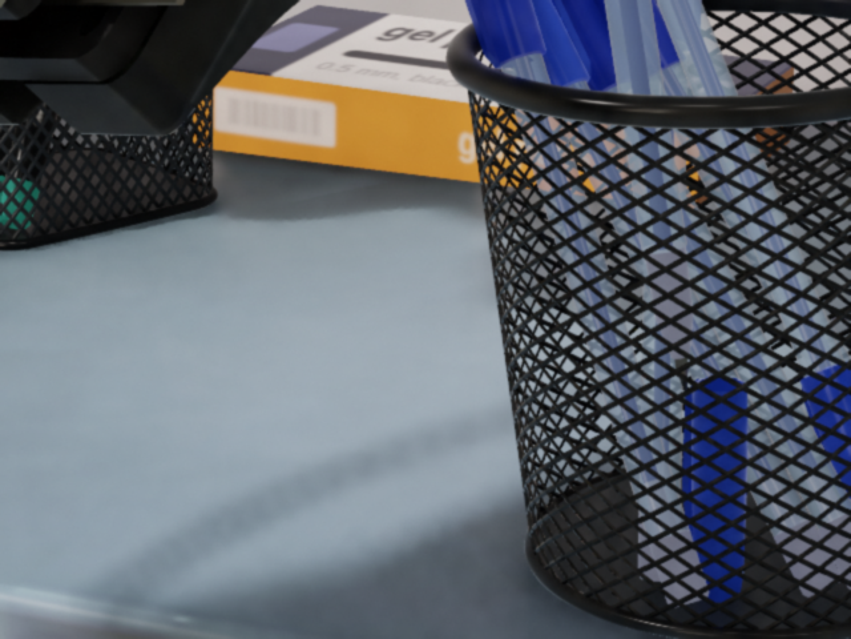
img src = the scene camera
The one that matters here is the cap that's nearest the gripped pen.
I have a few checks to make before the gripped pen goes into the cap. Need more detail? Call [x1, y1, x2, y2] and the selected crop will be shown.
[600, 280, 780, 460]
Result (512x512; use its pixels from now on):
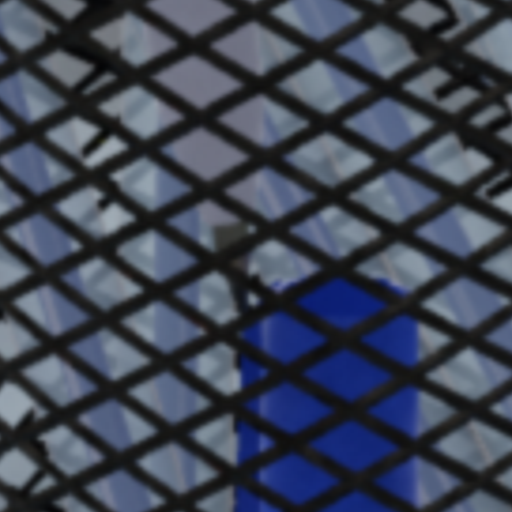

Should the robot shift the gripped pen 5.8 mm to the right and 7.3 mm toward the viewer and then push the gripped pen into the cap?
No. That move goes the wrong way. Swing the gripped pen's tail end 8 deg to the right and 3 deg toward the viewer, pivoting on its bottom. Move the gripped pen 5.8 mm to the right and 7.3 mm away from the viewer. Then push it straight in.

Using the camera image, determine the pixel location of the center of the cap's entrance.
(341, 297)

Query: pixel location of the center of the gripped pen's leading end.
(242, 311)

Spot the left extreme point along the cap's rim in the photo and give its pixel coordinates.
(277, 296)

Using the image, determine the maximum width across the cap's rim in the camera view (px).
127 px

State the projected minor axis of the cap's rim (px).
43 px

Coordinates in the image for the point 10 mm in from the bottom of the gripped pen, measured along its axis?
(219, 151)

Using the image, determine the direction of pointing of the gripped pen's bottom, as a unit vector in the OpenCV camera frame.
[0.16, 0.95, 0.26]

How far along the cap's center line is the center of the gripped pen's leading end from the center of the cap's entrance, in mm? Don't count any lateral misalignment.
1.7 mm

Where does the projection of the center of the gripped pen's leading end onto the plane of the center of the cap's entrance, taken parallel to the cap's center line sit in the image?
(242, 339)

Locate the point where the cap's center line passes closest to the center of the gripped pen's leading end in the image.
(341, 270)

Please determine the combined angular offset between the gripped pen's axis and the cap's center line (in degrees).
8 deg
